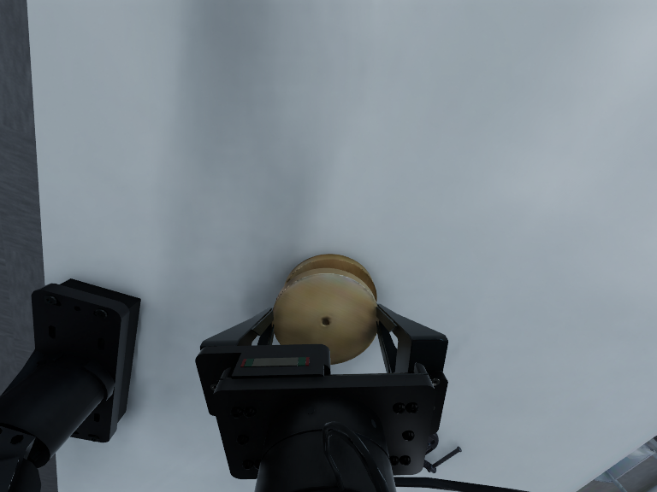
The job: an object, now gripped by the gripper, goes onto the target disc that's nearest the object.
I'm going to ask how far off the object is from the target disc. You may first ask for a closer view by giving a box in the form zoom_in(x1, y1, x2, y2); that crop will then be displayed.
zoom_in(240, 210, 430, 400)
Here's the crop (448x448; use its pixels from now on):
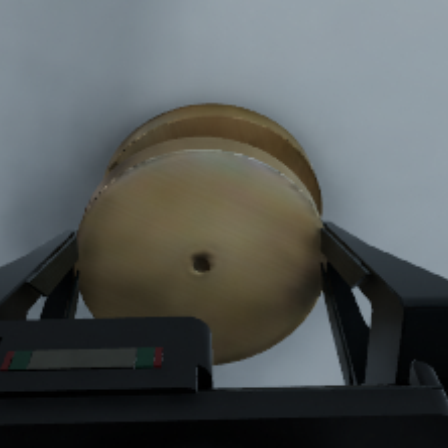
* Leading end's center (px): [201, 247]
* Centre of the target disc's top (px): [210, 217]
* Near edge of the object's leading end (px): [197, 136]
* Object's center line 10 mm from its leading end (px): [201, 264]
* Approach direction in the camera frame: [-0.02, -0.38, 0.92]
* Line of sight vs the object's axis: 34°
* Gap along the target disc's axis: 1.82 cm
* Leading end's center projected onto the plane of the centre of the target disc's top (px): [200, 218]
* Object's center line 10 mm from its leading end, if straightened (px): [201, 265]
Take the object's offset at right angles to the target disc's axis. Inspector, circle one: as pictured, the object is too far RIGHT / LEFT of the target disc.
Left
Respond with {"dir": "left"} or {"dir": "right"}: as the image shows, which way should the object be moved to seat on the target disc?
{"dir": "right"}
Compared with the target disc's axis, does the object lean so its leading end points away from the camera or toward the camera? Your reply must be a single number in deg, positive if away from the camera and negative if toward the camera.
4
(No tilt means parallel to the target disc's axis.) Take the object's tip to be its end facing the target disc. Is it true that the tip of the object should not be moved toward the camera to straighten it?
No
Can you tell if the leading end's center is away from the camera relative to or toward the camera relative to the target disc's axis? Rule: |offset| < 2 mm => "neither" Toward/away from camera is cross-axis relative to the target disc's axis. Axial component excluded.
neither
